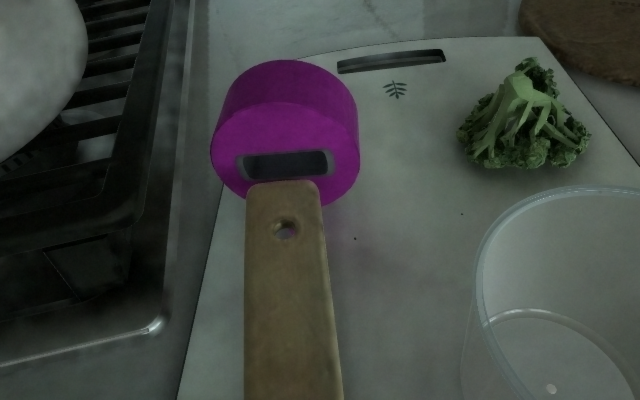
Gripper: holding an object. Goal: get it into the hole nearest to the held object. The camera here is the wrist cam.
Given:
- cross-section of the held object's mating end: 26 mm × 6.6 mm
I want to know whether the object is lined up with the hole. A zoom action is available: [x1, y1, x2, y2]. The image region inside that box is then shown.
[80, 10, 470, 400]
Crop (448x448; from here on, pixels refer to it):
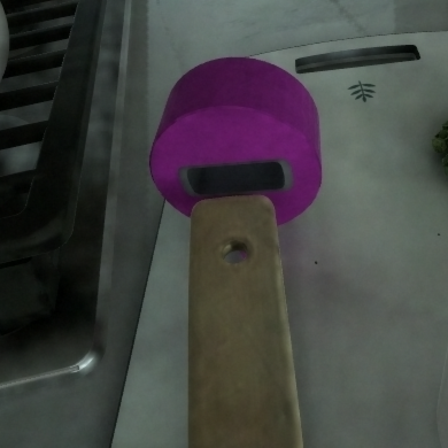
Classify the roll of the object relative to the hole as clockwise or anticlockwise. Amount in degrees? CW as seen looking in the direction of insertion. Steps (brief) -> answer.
Across its leading end, its midline runs from (197, 202) to (267, 196)
Matched to the hole, that would run from (198, 205) to (267, 194)
So it's rolled about 7° clockwise
Answer: 7° clockwise
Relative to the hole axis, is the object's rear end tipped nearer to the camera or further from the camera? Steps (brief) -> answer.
If it were straight, the object would be seen about 48° from end-on
It's seen about 55° from end-on
Its rear end leans 55 - 48 = 7° further from the camera, so its leading end points nearer to the camera
Answer: further
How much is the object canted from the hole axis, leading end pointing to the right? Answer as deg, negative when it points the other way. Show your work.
Leading end at (232, 199)
50 mm back along its center line: (240, 362)
If it were straight, that would be at (212, 354)
The difference has a component of 30.0 px to the right
At about 4.1 px/mm, that's 30.0 / 4.1 = 7.3 mm
Its rear end leans asin(7.3 / 50) = 8° that way, so its leading end points to the left
Answer: -8
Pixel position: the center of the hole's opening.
(236, 178)
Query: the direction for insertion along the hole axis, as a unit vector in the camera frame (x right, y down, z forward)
[0.03, -0.76, 0.65]
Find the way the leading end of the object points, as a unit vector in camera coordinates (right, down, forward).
[-0.09, -0.84, 0.54]
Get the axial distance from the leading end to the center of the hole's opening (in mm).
9.2
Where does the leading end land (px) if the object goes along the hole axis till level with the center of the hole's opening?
(235, 178)
